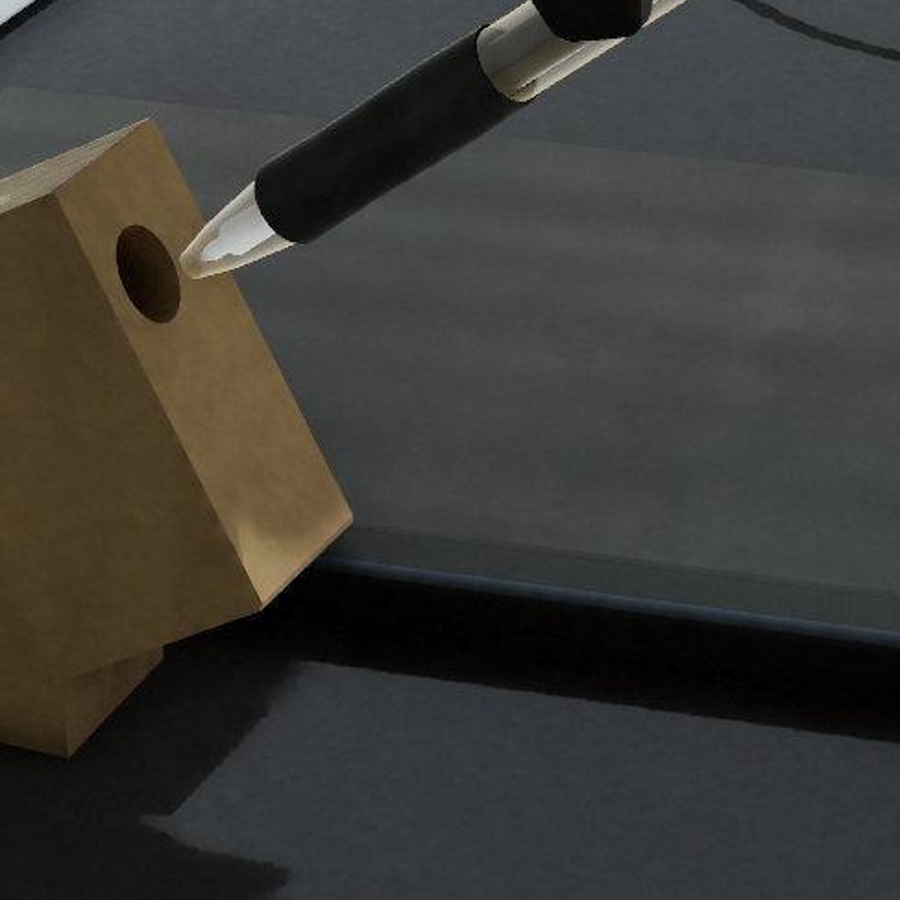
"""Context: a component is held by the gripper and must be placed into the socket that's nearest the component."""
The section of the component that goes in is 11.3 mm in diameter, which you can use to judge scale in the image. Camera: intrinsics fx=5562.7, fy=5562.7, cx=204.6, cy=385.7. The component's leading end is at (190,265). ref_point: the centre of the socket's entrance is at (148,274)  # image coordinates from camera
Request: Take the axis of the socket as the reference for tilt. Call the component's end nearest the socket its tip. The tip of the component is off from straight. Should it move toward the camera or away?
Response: toward
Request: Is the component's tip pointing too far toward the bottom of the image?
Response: Yes
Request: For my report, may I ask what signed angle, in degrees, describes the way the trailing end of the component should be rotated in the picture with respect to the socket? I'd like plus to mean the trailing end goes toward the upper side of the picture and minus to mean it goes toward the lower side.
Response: -8.6°
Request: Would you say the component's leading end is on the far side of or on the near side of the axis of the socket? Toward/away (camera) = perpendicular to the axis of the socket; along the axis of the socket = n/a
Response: Far side
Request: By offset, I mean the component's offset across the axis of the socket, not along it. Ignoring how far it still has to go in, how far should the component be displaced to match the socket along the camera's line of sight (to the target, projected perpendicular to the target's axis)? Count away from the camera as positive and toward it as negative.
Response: -5 mm
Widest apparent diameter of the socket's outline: 105 px
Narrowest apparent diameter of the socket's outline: 56 px
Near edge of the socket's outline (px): (122,284)
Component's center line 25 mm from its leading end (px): (330,176)
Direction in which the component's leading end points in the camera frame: [-0.68, 0.42, 0.60]
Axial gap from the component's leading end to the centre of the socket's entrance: 3 mm
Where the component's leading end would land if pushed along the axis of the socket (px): (170,273)
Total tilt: 10.2 deg
